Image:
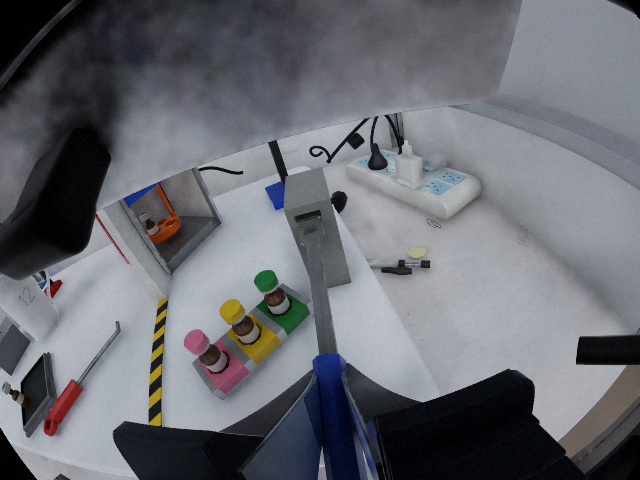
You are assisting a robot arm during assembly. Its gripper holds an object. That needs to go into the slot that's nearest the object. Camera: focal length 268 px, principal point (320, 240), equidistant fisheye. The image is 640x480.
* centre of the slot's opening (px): (307, 216)
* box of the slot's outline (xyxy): [294, 210, 321, 222]
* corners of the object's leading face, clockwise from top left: (296, 223), (319, 214), (321, 218), (299, 227)
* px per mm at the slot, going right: 1.5
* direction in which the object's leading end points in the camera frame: [-0.11, -0.65, 0.75]
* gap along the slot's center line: 2 mm
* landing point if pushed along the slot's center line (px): (309, 219)
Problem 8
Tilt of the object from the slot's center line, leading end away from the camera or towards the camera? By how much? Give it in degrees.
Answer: 5° towards
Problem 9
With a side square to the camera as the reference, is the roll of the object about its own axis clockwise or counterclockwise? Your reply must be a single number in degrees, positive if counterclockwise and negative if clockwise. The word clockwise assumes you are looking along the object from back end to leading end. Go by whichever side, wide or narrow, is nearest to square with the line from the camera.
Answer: 18
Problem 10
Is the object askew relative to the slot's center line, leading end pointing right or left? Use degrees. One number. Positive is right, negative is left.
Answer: -1
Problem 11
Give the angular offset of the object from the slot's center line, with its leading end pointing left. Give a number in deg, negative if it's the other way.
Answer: 1
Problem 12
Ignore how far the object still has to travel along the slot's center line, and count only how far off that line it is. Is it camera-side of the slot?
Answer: No.
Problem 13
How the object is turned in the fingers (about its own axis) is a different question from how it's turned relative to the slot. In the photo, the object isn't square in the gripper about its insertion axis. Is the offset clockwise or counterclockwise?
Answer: Counterclockwise
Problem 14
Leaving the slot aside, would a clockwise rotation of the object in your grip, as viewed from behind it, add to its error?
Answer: No
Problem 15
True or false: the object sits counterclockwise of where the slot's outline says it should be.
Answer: True.
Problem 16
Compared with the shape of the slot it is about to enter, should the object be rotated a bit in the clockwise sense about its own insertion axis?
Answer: Yes
